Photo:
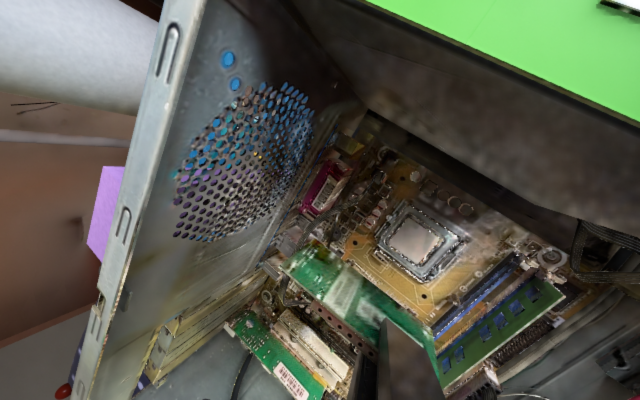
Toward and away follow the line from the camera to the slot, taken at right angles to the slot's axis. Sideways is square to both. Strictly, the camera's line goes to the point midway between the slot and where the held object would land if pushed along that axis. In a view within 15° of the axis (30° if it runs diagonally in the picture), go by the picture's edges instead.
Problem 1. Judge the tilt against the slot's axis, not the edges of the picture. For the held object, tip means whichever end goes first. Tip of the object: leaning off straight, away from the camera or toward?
Toward
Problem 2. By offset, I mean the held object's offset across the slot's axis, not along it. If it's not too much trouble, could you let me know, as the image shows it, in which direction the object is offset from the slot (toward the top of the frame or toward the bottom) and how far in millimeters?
Toward the top of the frame, 2.7 mm
